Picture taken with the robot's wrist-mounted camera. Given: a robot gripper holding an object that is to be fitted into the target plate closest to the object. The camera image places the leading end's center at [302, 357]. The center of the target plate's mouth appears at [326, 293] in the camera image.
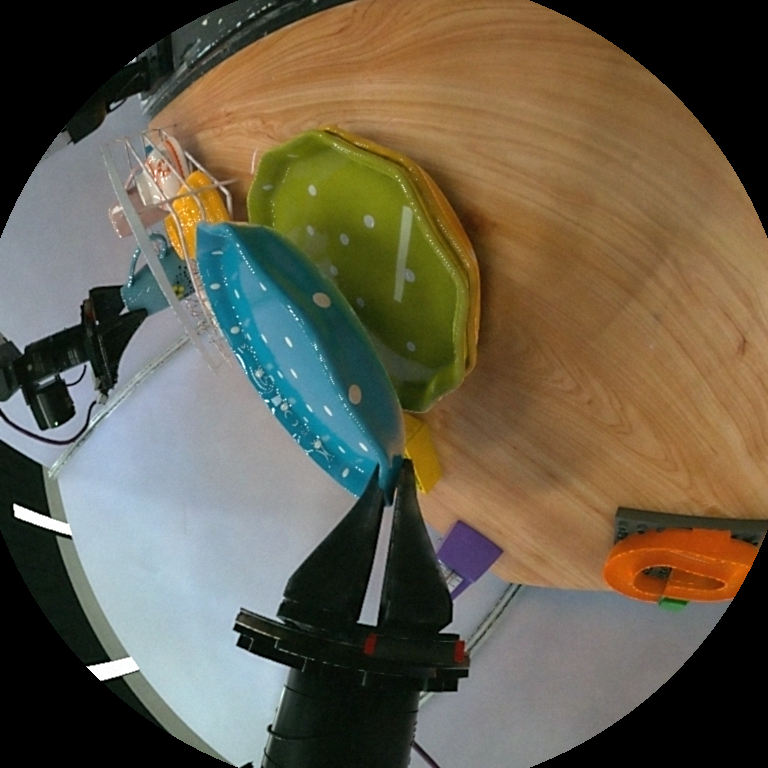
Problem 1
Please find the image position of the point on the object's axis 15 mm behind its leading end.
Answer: [283, 371]
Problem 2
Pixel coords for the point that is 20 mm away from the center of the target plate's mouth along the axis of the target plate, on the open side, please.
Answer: [301, 309]
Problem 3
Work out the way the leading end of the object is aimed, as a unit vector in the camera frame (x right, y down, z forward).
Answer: [0.69, -0.57, 0.46]
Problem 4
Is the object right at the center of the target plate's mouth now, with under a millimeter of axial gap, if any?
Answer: No
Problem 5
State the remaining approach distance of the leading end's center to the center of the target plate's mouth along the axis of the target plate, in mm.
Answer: 33.4 mm
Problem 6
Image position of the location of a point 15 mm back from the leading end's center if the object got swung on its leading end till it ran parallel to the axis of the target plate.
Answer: [283, 372]
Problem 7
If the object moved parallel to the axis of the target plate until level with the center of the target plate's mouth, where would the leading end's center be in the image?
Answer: [340, 329]
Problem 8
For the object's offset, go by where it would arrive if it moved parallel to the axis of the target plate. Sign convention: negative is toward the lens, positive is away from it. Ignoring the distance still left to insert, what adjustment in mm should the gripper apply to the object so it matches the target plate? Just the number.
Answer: -11.9
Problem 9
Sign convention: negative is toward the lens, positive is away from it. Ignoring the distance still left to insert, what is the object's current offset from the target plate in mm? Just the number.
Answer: 11.9
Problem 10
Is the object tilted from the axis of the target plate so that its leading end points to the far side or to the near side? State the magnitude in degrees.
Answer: 0°
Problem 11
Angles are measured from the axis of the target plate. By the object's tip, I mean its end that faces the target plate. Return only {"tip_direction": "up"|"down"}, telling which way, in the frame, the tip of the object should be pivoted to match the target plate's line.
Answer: {"tip_direction": "up"}
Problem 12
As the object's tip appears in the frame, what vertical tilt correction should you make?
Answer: Tip tilted up
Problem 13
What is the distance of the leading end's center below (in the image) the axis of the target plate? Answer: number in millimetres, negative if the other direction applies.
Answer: 25.0
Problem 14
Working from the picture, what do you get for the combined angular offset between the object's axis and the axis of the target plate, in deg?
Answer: 3
